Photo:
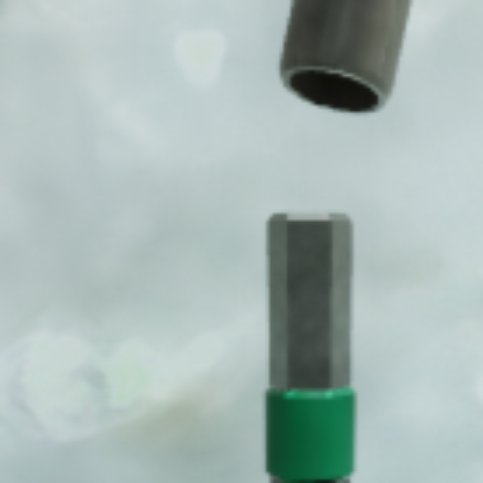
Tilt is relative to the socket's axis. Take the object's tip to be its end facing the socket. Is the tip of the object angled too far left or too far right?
Too far left

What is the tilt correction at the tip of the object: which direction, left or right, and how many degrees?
Right, 12°

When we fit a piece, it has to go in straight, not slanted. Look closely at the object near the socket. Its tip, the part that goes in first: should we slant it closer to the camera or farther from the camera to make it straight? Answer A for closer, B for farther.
B

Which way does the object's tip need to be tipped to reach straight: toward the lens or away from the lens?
Away from the lens, by 10°.
